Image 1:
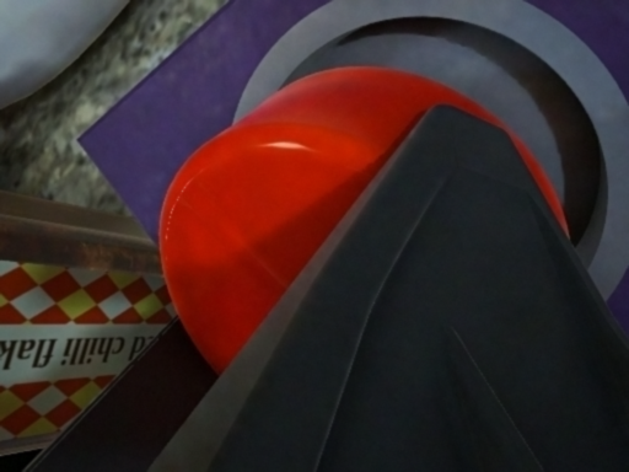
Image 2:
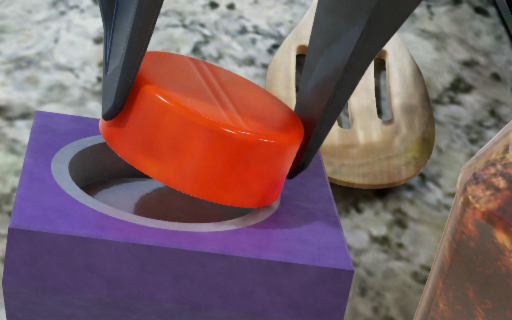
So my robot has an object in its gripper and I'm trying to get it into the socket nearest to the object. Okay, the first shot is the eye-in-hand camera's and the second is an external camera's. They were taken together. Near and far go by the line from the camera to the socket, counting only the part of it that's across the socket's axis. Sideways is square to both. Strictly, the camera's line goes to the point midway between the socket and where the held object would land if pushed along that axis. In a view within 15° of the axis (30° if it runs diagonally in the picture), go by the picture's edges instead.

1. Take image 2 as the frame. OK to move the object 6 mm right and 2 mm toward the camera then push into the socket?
No. That move goes the wrong way. Swing the object's back end 12° left and 2° toward the camera, pivoting on its leading end. Move the object 6 mm left and 2 mm toward the camera. Then slide it straight in.
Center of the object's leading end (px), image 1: (380, 242)
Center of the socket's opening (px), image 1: (413, 202)
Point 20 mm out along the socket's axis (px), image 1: (386, 253)
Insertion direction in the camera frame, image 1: [0.32, -0.39, 0.86]
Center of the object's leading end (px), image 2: (190, 158)
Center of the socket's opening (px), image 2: (167, 178)
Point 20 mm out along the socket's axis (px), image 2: (177, 115)
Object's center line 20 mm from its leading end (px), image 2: (215, 98)
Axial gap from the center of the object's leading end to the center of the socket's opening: 7 mm
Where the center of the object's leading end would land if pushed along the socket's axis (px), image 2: (186, 178)
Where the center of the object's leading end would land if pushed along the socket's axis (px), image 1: (389, 226)
